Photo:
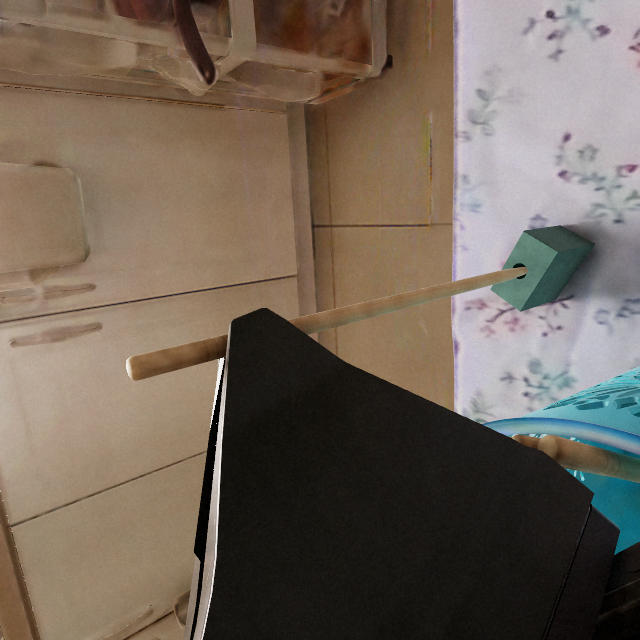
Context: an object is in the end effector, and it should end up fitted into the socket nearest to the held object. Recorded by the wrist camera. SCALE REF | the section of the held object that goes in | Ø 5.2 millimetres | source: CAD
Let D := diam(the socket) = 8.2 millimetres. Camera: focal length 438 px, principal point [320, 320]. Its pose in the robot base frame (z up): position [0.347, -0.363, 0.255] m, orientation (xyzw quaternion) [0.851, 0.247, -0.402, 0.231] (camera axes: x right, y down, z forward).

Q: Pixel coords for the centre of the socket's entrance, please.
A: [519, 271]
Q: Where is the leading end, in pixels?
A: [524, 270]
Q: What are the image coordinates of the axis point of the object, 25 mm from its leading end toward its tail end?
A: [499, 276]
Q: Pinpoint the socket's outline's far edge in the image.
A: [511, 272]
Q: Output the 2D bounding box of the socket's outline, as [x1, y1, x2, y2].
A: [511, 263, 527, 279]
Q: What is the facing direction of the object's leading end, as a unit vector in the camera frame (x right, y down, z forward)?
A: [0.75, -0.19, 0.63]
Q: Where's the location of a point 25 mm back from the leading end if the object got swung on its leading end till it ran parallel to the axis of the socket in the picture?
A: [496, 277]
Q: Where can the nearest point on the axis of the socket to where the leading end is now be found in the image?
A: [513, 272]
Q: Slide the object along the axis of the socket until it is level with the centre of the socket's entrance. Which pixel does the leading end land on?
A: [531, 268]
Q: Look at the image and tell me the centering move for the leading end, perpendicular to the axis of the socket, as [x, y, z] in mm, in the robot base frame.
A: [-4.6, -4.3, 0.0]
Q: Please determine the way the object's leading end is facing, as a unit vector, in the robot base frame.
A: [-0.05, -0.05, -1.00]
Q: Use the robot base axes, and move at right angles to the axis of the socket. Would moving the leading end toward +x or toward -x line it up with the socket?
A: -x
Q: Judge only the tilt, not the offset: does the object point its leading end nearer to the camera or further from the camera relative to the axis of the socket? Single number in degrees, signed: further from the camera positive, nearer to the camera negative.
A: 4
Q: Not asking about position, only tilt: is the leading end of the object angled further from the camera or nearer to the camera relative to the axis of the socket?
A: further
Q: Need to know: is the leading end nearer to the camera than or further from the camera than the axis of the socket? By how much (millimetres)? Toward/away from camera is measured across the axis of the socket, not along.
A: 6.3 mm nearer
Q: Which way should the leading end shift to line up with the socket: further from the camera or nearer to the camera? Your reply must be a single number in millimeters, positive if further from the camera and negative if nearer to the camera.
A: 6.3
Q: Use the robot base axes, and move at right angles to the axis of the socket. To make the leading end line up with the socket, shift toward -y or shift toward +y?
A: -y
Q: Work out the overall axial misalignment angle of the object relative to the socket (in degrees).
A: 4
